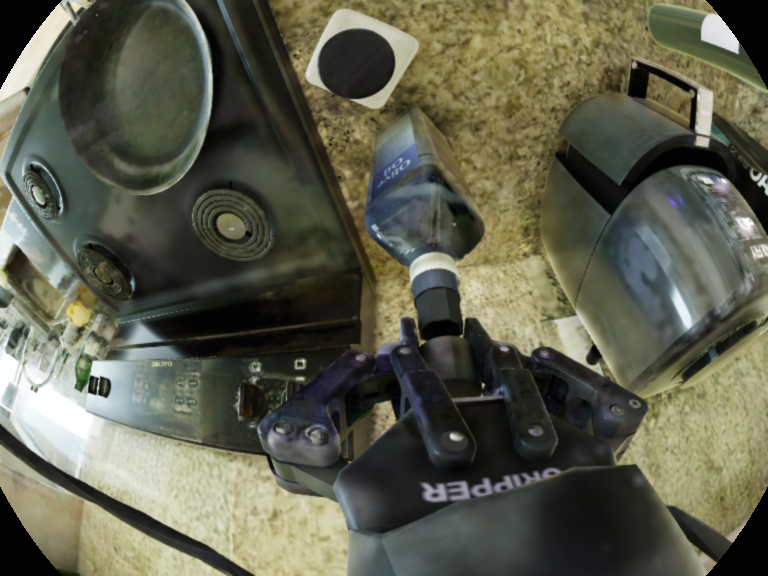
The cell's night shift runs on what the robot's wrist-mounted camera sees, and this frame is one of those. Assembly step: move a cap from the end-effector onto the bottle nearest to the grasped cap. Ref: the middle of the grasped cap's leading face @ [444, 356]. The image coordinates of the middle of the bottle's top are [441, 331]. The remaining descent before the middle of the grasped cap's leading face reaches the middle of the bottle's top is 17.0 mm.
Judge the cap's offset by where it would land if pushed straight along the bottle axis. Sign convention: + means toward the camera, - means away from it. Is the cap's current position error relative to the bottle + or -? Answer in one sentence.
The error is +.

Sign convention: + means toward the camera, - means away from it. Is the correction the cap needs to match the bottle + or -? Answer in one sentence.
The correction is -.

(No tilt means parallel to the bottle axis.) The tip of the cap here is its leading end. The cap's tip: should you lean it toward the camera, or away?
toward

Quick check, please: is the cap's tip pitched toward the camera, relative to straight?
No

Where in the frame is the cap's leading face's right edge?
[474, 351]

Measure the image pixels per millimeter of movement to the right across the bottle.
1.8

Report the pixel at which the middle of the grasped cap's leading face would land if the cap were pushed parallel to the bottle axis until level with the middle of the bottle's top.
[441, 329]

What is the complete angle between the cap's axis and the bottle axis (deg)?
11°
